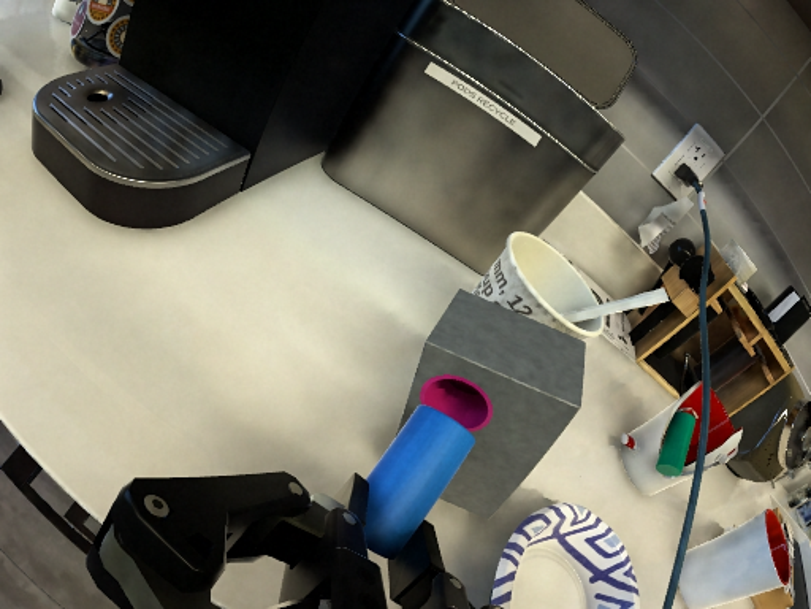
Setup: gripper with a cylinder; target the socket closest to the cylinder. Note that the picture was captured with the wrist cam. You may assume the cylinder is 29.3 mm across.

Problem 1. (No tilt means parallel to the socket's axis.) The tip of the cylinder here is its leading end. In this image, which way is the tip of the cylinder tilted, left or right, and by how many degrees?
Right, 8 degrees
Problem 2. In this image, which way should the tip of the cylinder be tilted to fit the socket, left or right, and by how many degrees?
Left, 8 degrees
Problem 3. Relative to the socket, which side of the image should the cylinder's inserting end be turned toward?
Left
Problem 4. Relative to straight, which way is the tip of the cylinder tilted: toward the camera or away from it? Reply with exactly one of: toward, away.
toward
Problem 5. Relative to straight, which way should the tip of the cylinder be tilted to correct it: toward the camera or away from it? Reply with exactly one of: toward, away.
away
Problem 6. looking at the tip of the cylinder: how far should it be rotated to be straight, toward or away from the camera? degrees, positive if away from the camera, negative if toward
+29°
